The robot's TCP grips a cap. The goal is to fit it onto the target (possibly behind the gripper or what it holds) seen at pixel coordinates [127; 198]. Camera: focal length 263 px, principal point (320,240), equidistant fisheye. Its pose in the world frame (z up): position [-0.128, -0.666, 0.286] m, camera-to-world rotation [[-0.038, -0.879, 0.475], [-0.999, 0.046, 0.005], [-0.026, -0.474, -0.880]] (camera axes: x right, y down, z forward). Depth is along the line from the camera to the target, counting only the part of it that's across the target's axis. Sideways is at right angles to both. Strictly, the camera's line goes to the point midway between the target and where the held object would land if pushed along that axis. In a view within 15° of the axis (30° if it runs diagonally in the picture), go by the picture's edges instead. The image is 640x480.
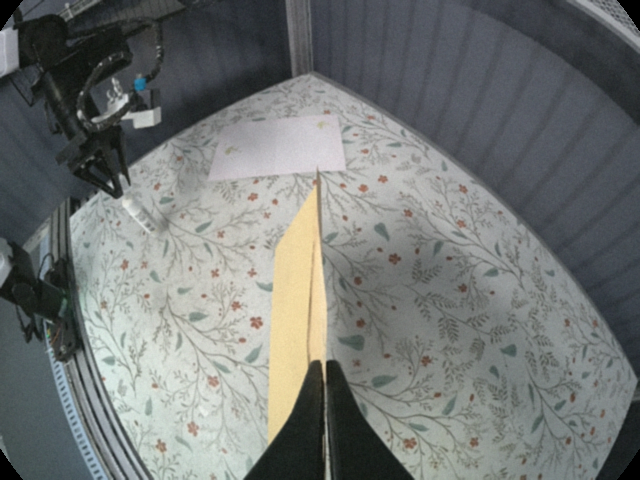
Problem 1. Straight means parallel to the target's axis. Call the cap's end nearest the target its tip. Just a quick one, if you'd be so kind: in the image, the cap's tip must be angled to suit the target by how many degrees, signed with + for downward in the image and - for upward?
-14.6°
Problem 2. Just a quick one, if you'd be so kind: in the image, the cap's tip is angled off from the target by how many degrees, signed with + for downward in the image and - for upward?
+14.6°
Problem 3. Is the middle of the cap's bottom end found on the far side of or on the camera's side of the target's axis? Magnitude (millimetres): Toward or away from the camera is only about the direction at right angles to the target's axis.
Hard to tell from this view: somewhere between 6.0 mm to the camera's side and 6.0 mm to the far side. A closer look or another angle would help.
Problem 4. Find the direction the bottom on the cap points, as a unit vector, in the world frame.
[-0.39, -0.10, -0.91]
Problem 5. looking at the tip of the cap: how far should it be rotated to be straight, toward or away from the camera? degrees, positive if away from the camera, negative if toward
+19.4°
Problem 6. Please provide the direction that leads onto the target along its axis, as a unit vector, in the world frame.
[0.00, 0.00, -1.00]
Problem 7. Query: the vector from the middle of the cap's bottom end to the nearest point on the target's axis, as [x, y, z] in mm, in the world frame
[-0.3, -0.3, 0.0]
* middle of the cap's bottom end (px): (124,195)
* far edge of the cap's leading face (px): (122,194)
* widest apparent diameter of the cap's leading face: 18 px
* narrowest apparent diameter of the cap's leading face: 4 px
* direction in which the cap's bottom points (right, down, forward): [0.14, 0.77, 0.62]
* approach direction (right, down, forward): [0.03, 0.47, 0.88]
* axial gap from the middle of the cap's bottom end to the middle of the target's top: 7.7 mm
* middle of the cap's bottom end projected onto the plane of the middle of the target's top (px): (126,198)
